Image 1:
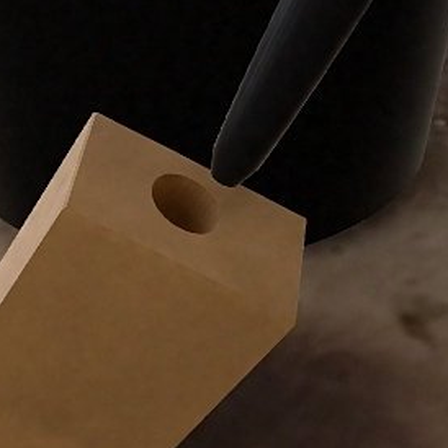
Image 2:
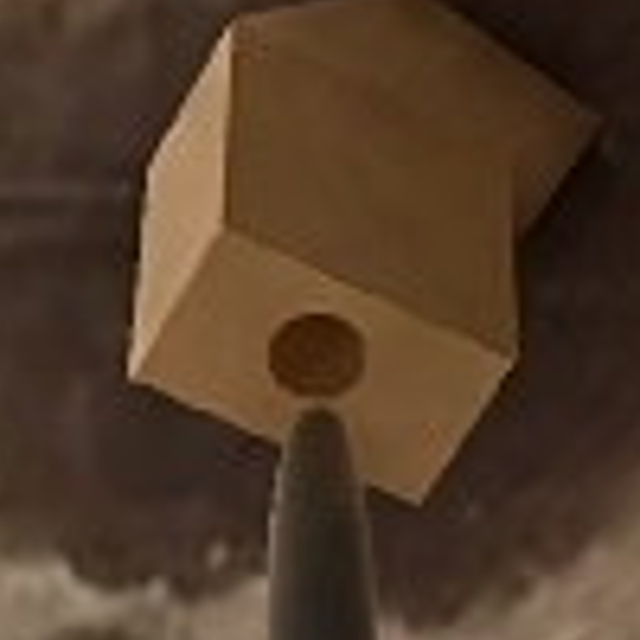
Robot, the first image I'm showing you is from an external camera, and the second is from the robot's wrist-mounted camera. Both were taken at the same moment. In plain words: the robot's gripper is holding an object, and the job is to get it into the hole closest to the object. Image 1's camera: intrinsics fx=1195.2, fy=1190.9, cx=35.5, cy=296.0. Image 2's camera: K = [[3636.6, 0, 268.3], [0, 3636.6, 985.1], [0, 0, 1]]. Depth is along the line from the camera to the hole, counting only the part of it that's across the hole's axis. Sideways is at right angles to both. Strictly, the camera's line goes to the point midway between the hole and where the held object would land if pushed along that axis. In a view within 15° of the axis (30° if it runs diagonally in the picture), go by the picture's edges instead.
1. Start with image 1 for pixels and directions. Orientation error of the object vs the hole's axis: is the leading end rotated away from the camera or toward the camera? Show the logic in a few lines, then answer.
If it were straight, the object would be seen about 54° from end-on
It's seen about 64° from end-on
Its tail end leans 64 - 54 = 10° away from the camera, so its leading end points toward the camera
Final answer: Toward

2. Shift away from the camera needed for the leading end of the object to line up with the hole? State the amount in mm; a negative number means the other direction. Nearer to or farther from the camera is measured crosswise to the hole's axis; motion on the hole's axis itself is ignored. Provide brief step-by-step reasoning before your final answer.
Image 1: leading end at (224, 178), hole at (186, 203)
Image 2: leading end at (318, 423), hole at (317, 356)
Let g be the gap along the axis, d the offset away from image 1's camera, and s the offset to the right in image 1
s ≈ 2.1 mm
In image 1 it looks 5.9 mm out along the axis: 0.79 g + 0.61 d = 5.9
In image 2 it looks 7.1 mm out along the axis: 0.55 g - 0.61 d + 0.57 s = 7.1
Solving: g = 8.8 mm, d = -1.7 mm
Final answer: 1.7

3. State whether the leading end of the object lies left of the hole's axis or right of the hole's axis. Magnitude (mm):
2.1 mm right

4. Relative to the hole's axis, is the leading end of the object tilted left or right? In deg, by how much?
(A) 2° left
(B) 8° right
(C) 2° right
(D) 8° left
B
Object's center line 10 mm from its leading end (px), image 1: (257, 118)
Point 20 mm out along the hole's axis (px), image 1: (259, 107)
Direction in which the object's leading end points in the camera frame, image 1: [-0.36, 0.73, 0.58]
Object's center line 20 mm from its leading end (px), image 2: (319, 497)
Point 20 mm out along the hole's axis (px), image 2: (314, 461)
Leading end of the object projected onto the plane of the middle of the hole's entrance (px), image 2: (319, 377)
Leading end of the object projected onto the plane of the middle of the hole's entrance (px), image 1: (193, 218)

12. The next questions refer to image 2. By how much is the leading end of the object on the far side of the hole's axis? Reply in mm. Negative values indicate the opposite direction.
2.7

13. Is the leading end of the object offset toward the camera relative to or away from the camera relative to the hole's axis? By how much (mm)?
2.7 mm away
